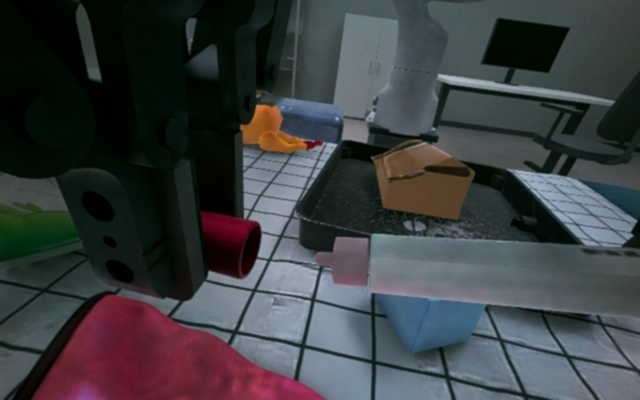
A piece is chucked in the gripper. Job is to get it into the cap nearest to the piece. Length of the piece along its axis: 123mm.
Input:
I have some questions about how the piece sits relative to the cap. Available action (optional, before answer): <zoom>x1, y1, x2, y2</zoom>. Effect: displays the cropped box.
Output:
<zoom>210, 60, 550, 400</zoom>
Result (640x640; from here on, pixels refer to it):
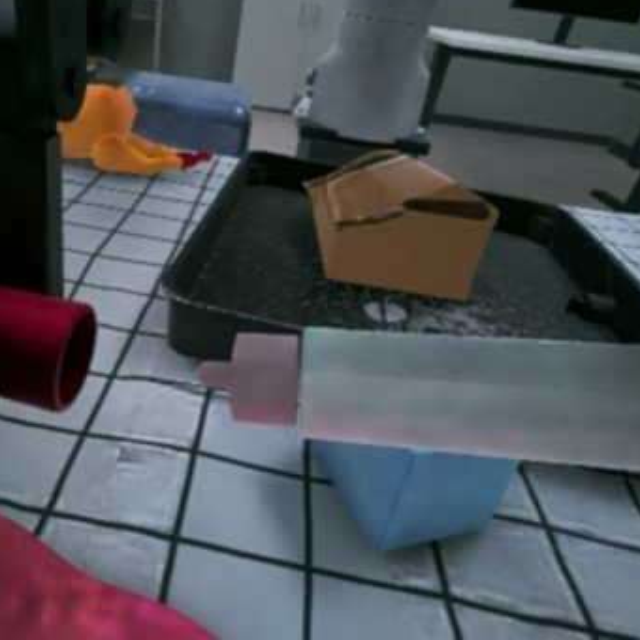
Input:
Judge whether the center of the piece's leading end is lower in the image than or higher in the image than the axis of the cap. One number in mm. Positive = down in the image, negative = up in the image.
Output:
-1.7
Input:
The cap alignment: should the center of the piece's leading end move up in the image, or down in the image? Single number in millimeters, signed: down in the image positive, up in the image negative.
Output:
1.7
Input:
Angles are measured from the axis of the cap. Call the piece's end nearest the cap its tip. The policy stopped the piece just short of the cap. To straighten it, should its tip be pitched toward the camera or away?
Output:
Its tip should be pitched toward the camera.
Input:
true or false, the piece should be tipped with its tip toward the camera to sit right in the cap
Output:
true
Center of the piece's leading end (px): [196, 372]
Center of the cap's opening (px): [78, 358]
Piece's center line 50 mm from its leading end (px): [582, 402]
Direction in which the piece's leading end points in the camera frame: [-0.98, -0.03, 0.22]
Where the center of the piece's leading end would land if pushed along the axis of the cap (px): [82, 347]
